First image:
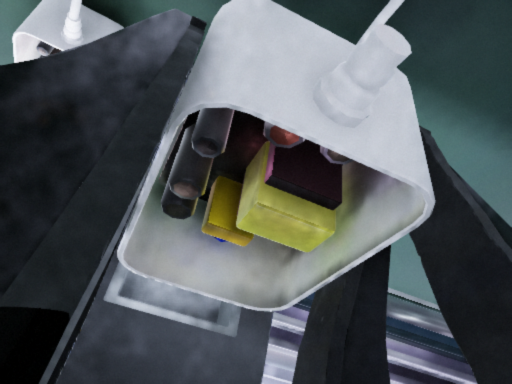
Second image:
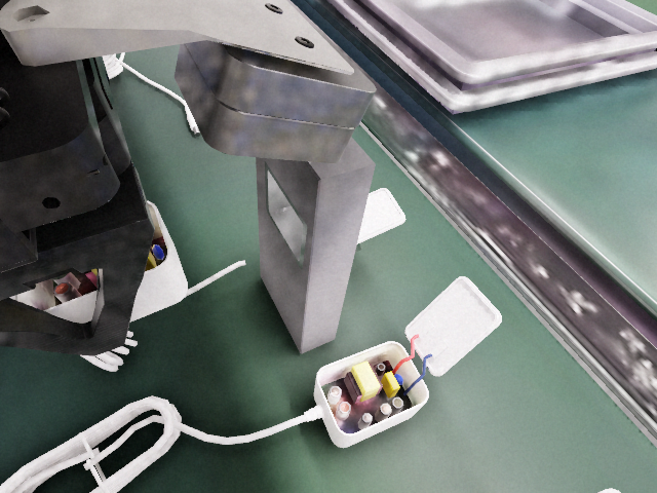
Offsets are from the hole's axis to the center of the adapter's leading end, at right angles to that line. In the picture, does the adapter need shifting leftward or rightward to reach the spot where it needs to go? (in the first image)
It needs shifting rightward.

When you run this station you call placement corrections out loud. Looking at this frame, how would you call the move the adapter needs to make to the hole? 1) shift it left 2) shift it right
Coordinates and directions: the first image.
2

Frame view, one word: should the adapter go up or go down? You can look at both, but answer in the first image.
up

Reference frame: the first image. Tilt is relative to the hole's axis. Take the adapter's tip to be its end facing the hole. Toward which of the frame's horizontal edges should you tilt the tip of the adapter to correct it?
Toward the top edge

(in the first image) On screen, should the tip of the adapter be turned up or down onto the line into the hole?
up

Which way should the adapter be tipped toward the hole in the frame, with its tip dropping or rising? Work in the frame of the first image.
rising

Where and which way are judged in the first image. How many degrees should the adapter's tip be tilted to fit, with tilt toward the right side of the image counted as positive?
3°

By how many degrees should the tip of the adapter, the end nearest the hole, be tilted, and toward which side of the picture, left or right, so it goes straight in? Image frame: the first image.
3° to the right

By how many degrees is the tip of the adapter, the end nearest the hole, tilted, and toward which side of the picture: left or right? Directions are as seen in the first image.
3° to the left
